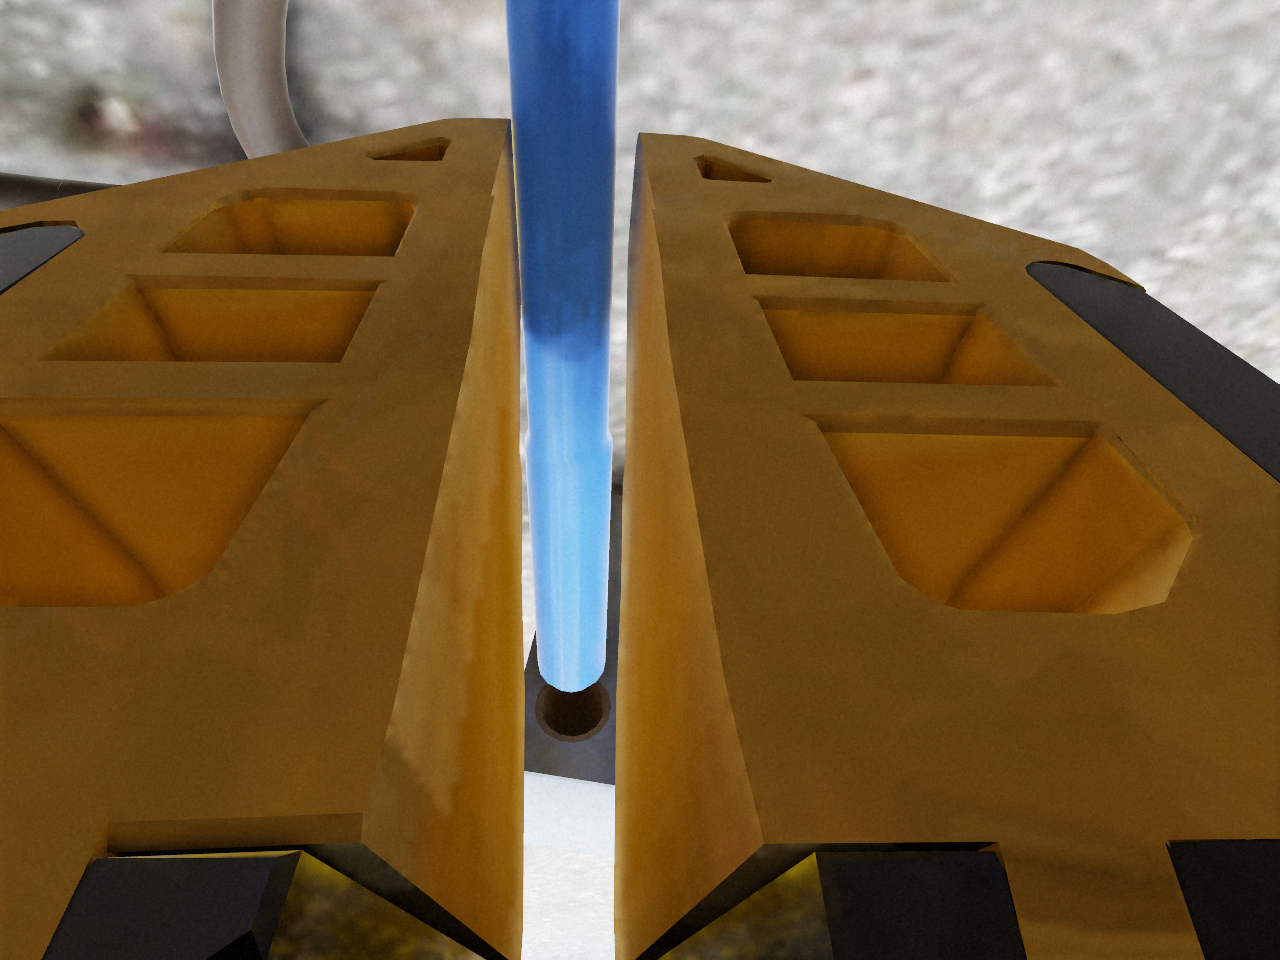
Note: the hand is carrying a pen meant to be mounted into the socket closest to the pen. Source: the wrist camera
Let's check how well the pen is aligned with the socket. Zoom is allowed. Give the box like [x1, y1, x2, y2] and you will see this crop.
[420, 530, 740, 850]
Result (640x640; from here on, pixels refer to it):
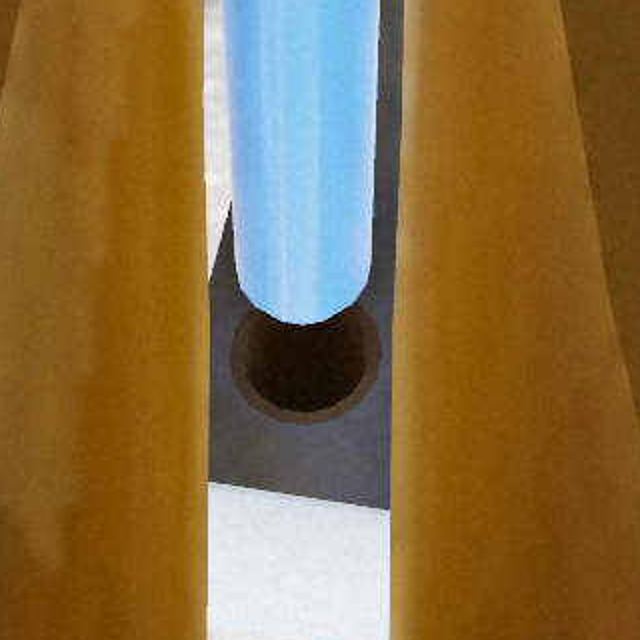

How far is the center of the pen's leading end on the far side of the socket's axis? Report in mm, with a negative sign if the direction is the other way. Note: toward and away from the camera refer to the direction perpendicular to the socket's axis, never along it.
-4.0

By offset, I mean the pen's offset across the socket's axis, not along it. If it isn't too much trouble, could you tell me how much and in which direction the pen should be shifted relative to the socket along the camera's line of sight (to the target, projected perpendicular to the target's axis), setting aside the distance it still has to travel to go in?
4.0 mm away from the camera

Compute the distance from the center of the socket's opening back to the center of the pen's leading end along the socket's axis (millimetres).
17.9 mm

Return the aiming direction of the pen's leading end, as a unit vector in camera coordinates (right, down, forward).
[-0.05, 0.73, 0.68]

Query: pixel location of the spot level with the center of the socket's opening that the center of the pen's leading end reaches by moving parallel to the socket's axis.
[307, 400]

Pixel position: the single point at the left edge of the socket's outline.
[241, 356]

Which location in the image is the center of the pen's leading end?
[303, 280]

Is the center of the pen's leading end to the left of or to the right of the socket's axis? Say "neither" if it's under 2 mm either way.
neither

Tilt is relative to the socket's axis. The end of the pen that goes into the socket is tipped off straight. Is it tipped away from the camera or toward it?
toward

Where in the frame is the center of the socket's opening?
[305, 353]

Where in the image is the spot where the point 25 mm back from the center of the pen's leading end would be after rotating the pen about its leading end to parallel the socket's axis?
[296, 59]

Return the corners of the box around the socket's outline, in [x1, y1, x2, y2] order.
[243, 297, 368, 411]

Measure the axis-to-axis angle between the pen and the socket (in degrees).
4°
